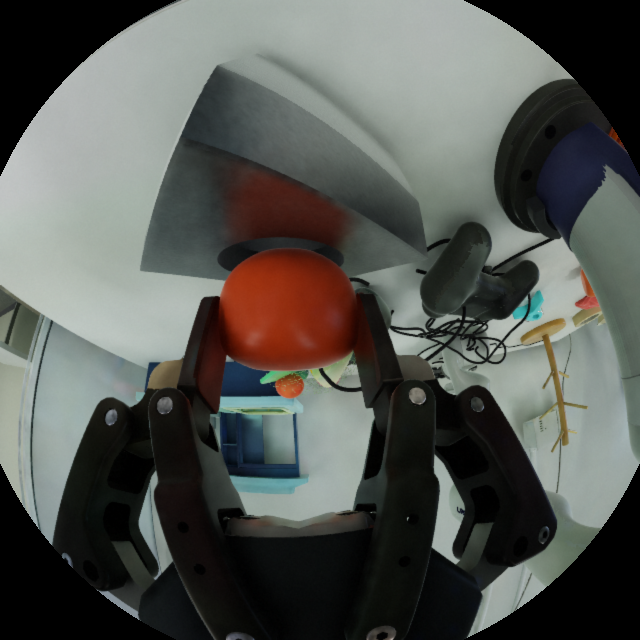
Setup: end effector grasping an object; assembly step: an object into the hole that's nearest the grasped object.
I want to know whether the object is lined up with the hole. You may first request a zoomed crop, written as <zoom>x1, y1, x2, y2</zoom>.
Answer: <zoom>130, 140, 420, 430</zoom>
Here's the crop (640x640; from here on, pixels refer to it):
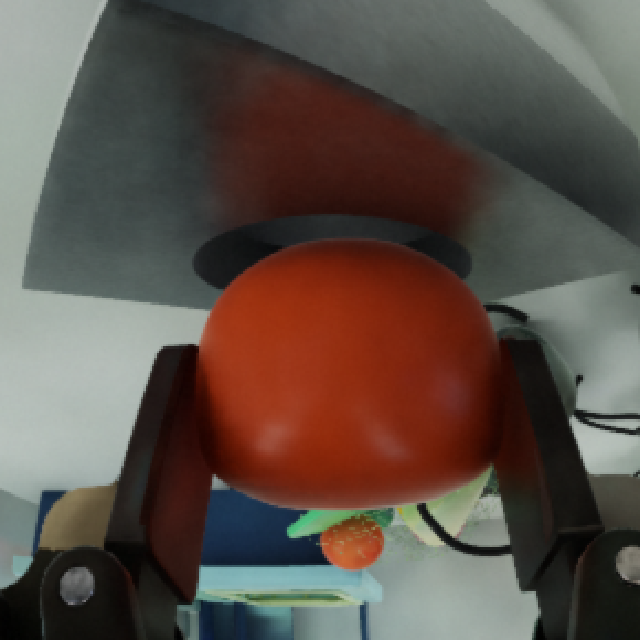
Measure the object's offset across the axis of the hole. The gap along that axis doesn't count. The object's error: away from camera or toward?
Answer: Toward the camera.
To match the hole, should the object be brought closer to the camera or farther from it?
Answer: Farther
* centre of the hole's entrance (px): (332, 271)
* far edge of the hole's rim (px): (334, 306)
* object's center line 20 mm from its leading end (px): (347, 369)
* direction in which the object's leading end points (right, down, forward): [-0.03, -1.00, 0.07]
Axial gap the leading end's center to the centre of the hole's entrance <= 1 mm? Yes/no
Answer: yes
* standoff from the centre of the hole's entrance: 0.7 mm
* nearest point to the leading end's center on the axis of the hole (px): (332, 274)
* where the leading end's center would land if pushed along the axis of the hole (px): (347, 262)
